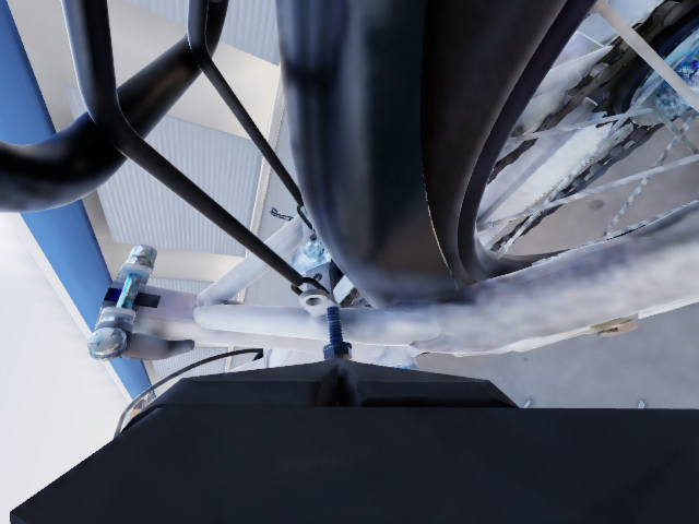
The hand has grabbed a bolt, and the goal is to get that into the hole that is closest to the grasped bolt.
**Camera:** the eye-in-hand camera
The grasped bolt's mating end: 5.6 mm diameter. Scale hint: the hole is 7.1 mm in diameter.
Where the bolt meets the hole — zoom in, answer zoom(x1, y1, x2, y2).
zoom(270, 260, 380, 370)
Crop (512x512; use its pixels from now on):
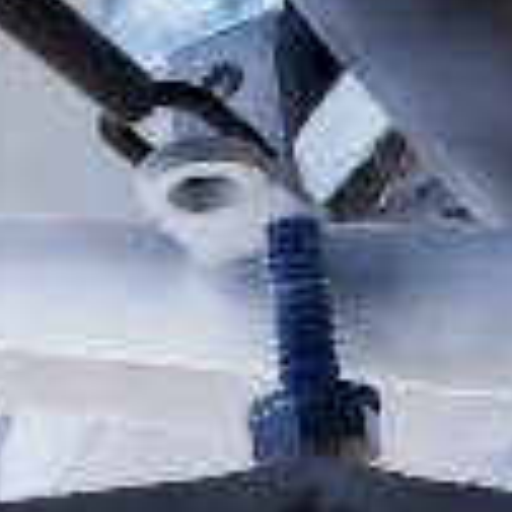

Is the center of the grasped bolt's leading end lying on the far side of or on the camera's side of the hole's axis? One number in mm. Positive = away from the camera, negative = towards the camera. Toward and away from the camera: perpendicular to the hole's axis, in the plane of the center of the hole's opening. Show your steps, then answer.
Leading end at [292, 229], hole at [206, 193]
Gap along the axis ≈ 2.3 mm
Pushed straight in, it lands at [290, 207]
Its miss has a component of 22.7 px away from the camera
Scale that way ≈ 5.03 px/mm
Offset = 22.7 / 5.03 = 4.5 mm
Answer: 4.5

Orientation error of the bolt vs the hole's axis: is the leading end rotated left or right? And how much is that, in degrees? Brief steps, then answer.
Leading end at [292, 229]
20 mm back along its center line: [316, 439]
If it were straight, that would be at [316, 439]
The difference has a component of 0.6 px right
At about 11.69 px/mm, that's 0.6 / 11.69 = 0.1 mm
Its tail end leans asin(0.1 / 20) = 0° that way
Answer: 0 degrees

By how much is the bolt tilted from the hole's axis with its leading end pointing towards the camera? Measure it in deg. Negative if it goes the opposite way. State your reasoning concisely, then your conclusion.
If it were straight, the bolt would be seen about 63° from end-on
It's seen about 63° from end-on
Its tail end leans 63 - 63 = 0°
Answer: 0

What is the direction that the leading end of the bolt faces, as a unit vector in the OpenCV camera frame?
[-0.14, -0.79, 0.60]

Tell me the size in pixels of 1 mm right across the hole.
10.9
